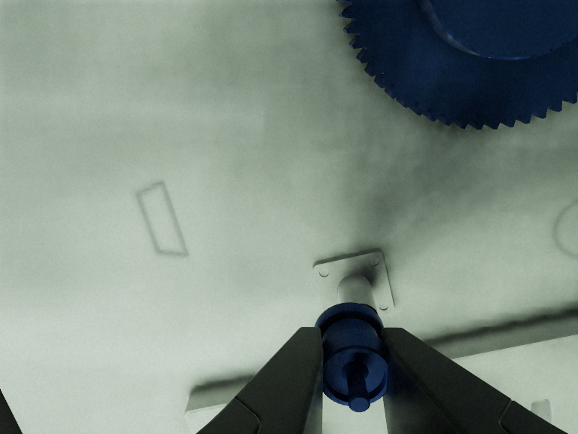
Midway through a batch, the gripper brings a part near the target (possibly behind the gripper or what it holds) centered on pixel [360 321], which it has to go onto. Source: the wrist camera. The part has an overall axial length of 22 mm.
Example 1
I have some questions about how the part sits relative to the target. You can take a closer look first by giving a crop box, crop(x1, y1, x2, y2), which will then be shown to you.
crop(260, 250, 440, 430)
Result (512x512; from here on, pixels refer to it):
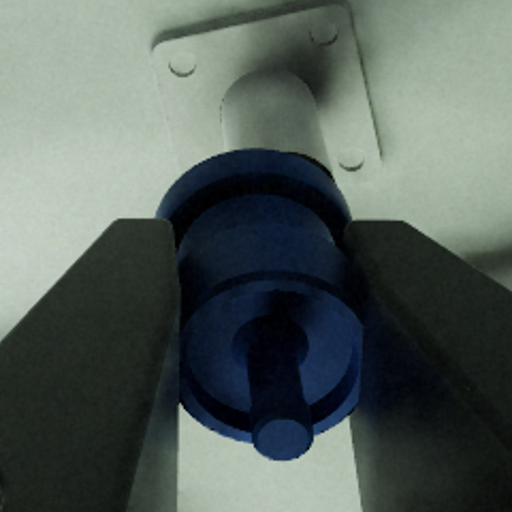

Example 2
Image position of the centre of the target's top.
x=285, y=203

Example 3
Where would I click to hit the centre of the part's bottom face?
x=251, y=232

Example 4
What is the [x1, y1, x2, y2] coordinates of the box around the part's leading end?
[151, 145, 352, 315]

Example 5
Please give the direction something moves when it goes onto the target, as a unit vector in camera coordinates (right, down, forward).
[0.03, -0.33, 0.94]

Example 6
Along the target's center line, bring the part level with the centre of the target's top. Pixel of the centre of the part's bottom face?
x=245, y=188

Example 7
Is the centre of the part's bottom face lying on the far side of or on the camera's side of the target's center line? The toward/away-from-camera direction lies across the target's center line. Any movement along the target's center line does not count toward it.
Camera's side

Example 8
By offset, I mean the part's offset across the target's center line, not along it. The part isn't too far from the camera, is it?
No, it isn't.

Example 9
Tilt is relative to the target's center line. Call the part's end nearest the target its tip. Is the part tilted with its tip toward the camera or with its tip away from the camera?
It's tilted 1.5° with its tip toward the camera.

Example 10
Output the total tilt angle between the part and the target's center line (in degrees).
1.5°
